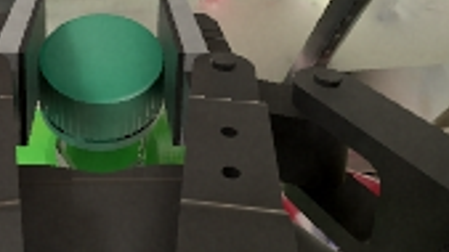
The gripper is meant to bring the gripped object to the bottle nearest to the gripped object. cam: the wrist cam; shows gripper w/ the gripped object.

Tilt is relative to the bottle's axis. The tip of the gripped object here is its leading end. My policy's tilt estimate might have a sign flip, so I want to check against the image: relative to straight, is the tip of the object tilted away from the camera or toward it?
The tip is tilted toward the camera.
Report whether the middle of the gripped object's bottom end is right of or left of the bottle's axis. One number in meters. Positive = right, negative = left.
-0.0006
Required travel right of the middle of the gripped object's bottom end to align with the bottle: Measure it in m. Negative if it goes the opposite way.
0.0006
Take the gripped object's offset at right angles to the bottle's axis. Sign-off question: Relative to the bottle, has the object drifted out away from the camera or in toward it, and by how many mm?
Out away from the camera, 3.7 mm
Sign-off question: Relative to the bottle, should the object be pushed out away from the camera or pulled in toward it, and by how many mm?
In toward the camera, 3.7 mm
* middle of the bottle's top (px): (102, 134)
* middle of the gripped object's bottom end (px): (101, 98)
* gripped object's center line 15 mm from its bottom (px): (101, 56)
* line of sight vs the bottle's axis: 21.7°
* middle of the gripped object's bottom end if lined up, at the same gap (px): (103, 112)
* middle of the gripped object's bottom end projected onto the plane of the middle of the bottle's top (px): (101, 121)
